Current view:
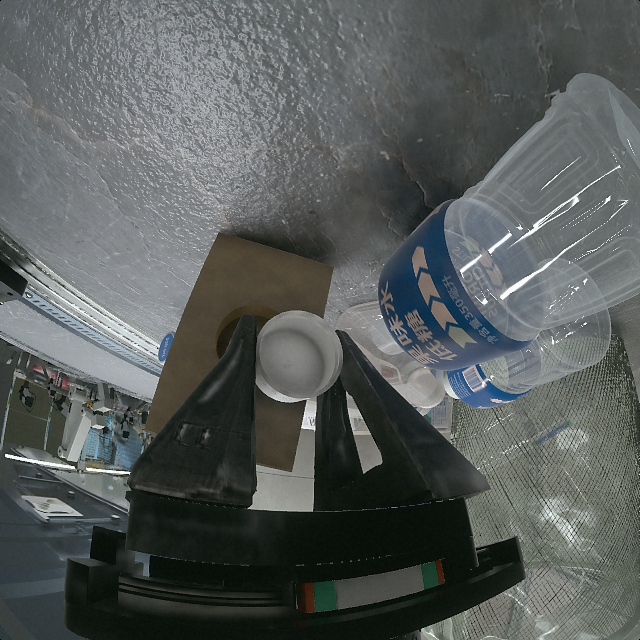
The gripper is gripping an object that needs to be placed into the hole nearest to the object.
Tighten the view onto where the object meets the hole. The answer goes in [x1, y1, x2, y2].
[150, 250, 370, 470]
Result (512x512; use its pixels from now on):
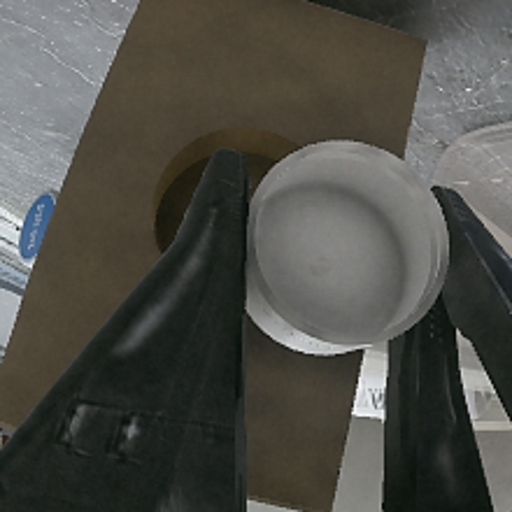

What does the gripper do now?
Swing the object's tail end 3° to the left, pivoting on its leading end. Move the object 16.1 mm to the left and 8.3 mm further from the camera. Then push it straight in.

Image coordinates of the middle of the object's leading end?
(320, 267)

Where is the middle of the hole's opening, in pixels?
(245, 213)

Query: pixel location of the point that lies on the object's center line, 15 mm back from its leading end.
(341, 247)

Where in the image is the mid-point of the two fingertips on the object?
(328, 200)

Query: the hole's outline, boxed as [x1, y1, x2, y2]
[151, 127, 337, 306]

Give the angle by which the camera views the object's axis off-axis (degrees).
17

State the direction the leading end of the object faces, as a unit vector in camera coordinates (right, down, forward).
[-0.31, 0.33, 0.89]

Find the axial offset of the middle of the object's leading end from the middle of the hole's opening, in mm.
14.4

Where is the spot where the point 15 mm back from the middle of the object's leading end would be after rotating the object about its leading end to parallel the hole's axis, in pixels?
(338, 242)

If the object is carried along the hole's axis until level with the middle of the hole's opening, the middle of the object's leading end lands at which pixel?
(306, 286)
